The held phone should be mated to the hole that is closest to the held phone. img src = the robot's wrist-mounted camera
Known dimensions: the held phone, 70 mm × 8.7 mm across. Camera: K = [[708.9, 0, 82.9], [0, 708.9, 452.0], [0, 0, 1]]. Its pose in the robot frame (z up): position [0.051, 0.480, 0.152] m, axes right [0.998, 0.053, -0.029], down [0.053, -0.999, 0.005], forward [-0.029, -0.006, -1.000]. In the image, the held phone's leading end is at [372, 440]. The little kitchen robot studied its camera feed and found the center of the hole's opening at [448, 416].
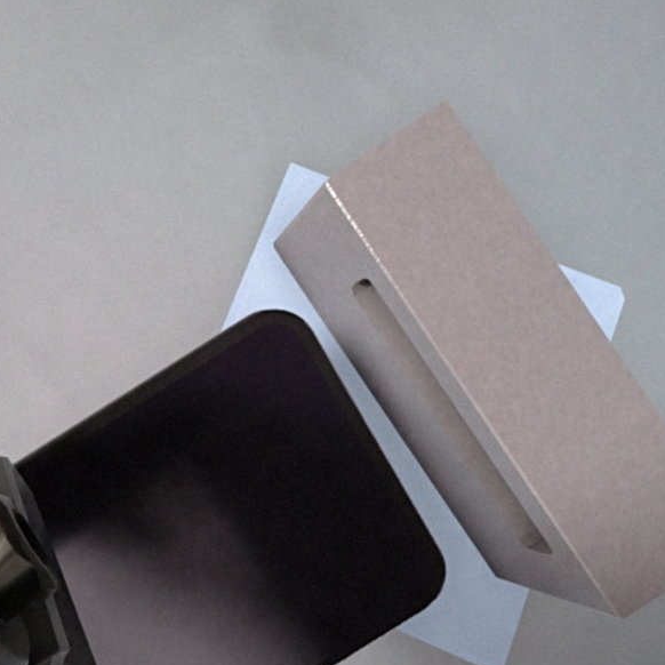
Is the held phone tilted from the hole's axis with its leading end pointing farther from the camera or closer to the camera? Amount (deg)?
farther, 1°
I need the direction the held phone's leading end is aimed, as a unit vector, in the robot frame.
[0.82, 0.58, -0.01]
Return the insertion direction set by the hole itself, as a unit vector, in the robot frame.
[0.80, 0.60, 0.00]
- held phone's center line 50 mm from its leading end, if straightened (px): [166, 577]
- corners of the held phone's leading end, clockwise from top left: [289, 310], [303, 306], [456, 570], [435, 561]
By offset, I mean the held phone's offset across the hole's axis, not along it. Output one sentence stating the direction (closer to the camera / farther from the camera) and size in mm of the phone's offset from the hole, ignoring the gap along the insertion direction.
The phone is 17.1 mm closer to the camera.
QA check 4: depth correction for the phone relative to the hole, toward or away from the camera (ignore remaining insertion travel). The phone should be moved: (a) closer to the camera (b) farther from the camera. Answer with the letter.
b
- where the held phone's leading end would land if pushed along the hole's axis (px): [464, 380]
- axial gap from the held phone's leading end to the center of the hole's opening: 21.8 mm
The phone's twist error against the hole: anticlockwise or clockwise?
The twist error is clockwise.
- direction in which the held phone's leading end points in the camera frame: [0.85, -0.53, -0.01]
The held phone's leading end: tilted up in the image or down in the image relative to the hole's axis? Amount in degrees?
down, 1°
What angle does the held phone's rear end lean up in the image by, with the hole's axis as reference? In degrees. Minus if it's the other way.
1
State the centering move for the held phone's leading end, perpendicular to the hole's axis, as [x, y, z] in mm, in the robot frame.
[4.8, -6.4, -15.8]
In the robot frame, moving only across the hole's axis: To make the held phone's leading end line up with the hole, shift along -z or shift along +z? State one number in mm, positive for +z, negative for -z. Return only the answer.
-15.8
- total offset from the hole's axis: 17.7 mm
